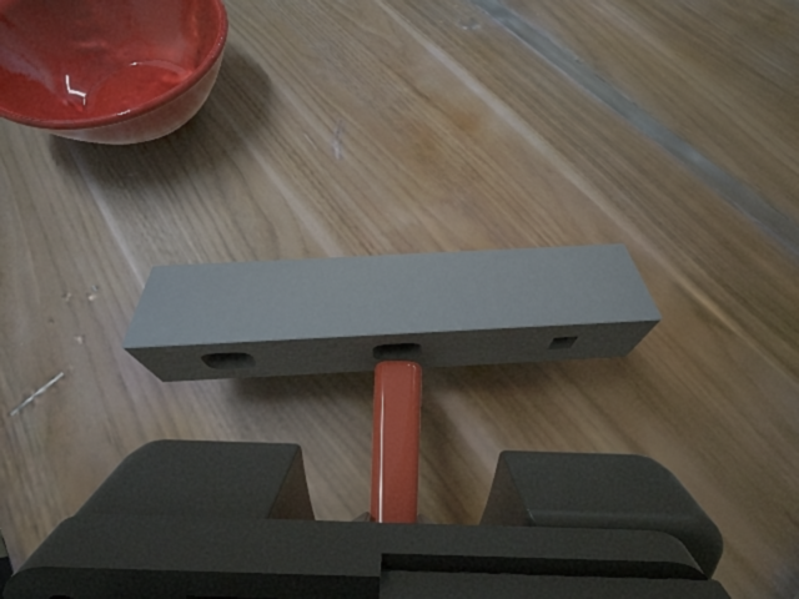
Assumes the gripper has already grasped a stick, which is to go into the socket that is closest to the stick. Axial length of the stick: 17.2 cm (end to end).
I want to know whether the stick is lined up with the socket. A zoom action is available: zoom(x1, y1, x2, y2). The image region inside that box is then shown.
zoom(310, 290, 580, 560)
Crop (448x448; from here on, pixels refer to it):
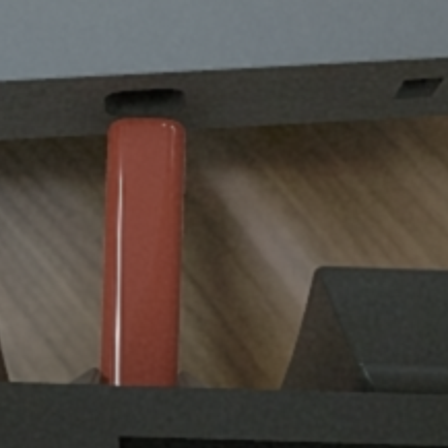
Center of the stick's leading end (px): (147, 123)
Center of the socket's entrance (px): (145, 103)
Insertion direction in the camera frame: [-0.06, -0.81, 0.58]
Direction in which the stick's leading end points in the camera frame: [0.03, -0.82, 0.58]
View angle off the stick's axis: 64°
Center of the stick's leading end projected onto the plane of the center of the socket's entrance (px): (146, 110)
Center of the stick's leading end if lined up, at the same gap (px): (146, 116)
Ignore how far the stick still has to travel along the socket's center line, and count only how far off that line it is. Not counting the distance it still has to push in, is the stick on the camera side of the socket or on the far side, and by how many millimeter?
On the far side, 4.1 mm.
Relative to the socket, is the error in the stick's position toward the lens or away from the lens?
Away from the lens
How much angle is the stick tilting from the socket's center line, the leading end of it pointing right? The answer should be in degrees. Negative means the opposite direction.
+5
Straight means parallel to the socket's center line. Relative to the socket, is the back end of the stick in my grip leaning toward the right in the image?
No
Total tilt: 5°
